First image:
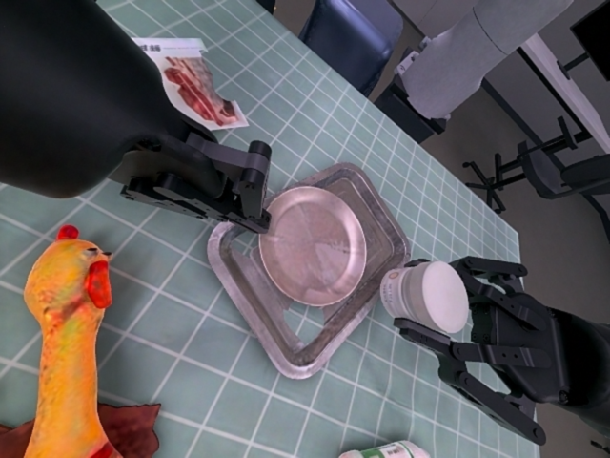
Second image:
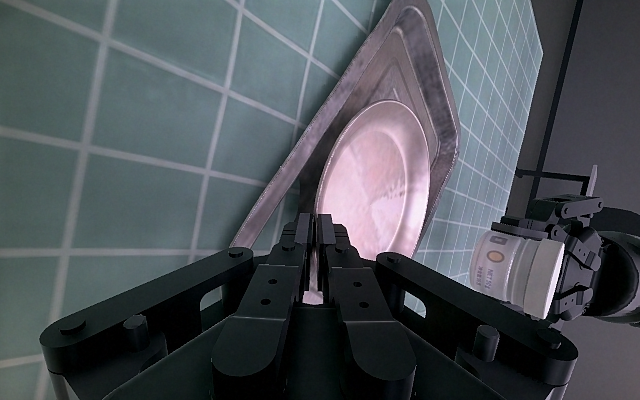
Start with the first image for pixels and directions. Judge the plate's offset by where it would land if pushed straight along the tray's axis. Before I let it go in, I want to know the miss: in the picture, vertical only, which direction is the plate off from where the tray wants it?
Up
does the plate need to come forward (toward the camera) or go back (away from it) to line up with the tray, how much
back, 23.6 mm
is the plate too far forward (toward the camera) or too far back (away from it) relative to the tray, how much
too far forward, 23.6 mm
